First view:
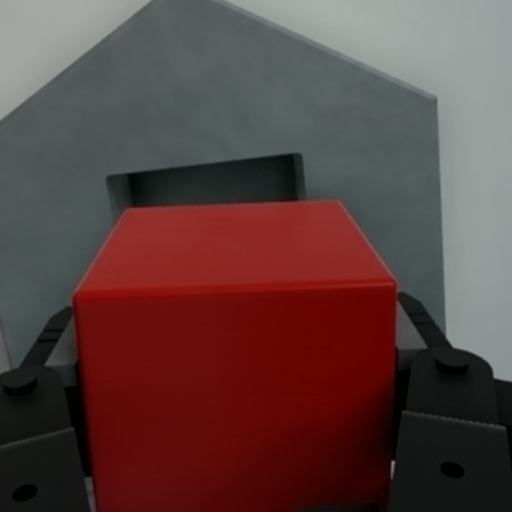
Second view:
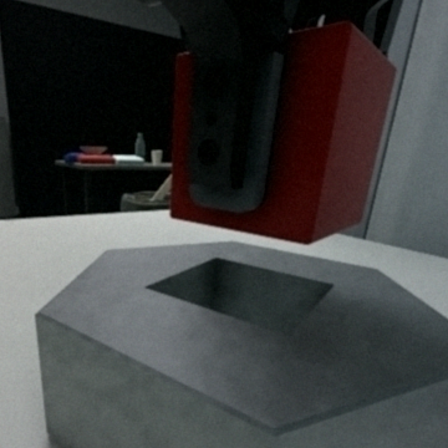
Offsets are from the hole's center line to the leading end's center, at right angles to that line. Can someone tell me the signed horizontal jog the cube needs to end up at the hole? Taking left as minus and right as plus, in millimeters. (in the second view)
-5 mm
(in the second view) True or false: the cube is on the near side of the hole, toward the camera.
False
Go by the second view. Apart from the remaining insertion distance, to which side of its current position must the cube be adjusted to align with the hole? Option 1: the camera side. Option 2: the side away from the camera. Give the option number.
1
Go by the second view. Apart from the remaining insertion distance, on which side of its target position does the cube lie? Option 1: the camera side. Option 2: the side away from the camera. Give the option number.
2
